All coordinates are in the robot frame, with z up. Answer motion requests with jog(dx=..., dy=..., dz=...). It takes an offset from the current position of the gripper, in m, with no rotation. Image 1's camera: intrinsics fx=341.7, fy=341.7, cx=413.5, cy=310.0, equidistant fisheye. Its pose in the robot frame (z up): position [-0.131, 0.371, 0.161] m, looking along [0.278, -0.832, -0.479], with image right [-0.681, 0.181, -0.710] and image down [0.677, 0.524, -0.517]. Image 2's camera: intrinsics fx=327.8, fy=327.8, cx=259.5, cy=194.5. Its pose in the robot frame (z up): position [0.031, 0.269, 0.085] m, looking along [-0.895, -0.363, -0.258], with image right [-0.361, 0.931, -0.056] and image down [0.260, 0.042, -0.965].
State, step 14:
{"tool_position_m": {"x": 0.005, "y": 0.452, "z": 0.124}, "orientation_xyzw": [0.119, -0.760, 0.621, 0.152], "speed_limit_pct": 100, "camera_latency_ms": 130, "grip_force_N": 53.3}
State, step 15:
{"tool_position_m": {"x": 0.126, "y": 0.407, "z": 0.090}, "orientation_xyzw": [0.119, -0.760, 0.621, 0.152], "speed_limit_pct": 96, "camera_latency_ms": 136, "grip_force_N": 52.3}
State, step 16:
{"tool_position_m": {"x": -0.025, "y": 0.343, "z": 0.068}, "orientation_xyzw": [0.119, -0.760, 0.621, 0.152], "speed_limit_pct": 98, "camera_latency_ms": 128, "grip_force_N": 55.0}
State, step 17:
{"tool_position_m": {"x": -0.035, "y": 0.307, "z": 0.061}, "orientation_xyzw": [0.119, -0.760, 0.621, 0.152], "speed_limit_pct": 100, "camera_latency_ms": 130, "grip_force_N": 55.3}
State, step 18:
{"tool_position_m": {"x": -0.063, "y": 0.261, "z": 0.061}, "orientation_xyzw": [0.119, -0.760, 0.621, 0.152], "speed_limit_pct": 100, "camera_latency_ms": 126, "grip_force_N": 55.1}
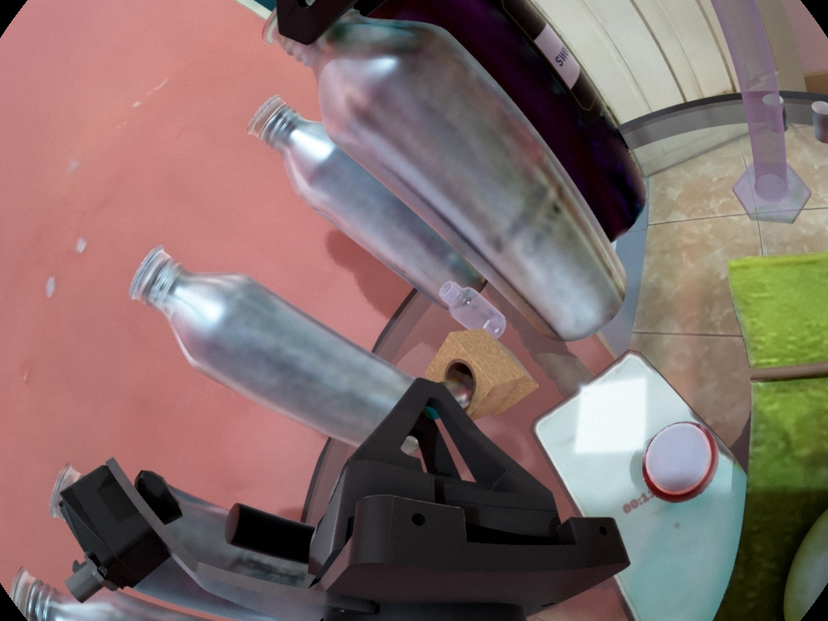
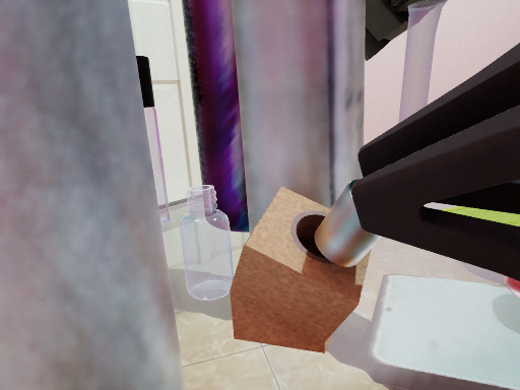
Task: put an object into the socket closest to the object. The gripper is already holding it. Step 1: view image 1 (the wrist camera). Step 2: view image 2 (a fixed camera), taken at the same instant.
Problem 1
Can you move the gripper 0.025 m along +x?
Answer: jog(dx=0.025, dy=0.000, dz=0.000)
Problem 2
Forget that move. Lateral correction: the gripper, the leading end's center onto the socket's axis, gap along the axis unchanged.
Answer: jog(dx=-0.003, dy=-0.004, dz=0.004)
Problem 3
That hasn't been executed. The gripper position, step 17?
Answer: {"x": -0.035, "y": 0.307, "z": 0.061}
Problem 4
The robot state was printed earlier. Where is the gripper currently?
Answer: {"x": -0.063, "y": 0.261, "z": 0.061}
